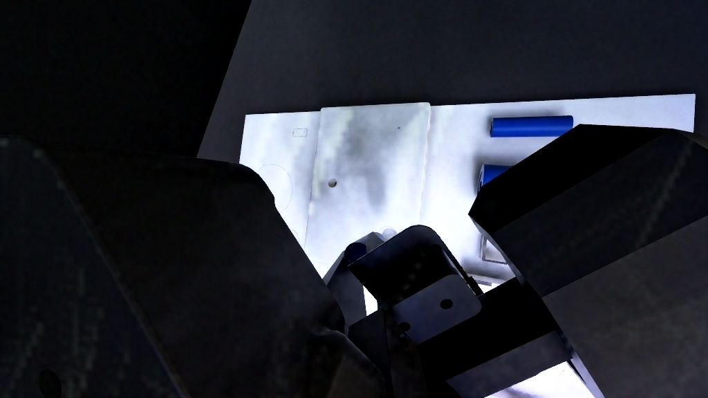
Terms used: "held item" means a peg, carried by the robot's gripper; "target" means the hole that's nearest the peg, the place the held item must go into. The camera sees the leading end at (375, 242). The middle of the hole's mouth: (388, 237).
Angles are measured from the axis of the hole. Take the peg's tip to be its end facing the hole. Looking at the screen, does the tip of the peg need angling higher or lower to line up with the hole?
Lower
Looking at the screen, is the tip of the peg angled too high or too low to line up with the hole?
Too high
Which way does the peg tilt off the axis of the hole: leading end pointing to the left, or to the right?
left
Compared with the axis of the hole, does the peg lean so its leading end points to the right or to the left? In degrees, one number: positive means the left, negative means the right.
4
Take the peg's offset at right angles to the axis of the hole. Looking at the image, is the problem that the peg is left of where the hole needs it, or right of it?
It's left of it.
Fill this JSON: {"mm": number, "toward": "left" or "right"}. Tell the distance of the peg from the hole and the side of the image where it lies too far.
{"mm": 2.9, "toward": "left"}
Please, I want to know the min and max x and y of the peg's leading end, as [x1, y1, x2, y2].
[364, 231, 385, 253]
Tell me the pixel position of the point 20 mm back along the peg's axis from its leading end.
(368, 247)
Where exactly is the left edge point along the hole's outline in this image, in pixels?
(378, 236)
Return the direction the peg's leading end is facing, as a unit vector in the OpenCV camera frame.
[0.29, 0.01, 0.96]
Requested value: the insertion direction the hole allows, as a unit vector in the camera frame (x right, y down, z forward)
[0.35, 0.08, 0.93]
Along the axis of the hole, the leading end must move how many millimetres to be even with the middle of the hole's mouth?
Can't tell exactly when looking along the axis: about 21 to 44 mm. A side view would settle it.
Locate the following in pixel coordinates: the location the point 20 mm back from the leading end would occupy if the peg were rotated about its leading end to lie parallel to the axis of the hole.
(367, 245)
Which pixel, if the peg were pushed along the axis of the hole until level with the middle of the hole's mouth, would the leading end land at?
(384, 239)
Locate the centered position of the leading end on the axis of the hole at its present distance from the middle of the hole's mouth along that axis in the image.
(378, 239)
